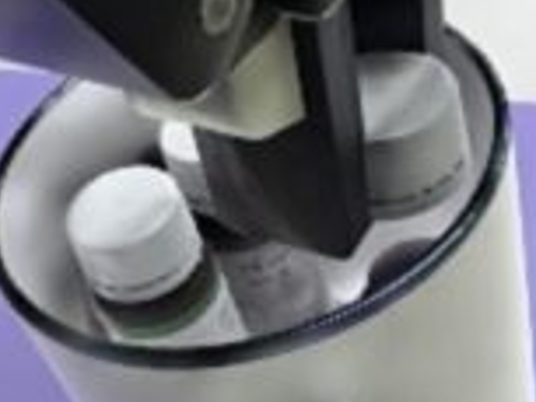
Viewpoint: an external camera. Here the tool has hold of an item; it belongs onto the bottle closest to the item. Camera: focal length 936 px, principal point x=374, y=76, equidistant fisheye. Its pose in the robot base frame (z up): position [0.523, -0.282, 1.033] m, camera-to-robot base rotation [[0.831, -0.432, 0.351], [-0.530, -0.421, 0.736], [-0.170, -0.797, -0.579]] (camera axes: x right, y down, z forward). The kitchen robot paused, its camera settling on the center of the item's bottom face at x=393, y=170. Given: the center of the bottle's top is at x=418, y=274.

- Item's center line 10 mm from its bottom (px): x=380, y=112
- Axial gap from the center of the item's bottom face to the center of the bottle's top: 22.2 mm
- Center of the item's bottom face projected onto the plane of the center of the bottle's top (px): x=415, y=275

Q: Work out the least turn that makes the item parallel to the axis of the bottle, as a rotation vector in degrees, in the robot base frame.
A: [2, -1, 0]

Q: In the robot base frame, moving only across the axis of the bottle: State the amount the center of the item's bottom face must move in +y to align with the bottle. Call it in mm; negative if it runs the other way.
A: -0.1

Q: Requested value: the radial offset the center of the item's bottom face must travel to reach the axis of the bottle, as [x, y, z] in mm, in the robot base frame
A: [0.4, -0.1, 0.0]
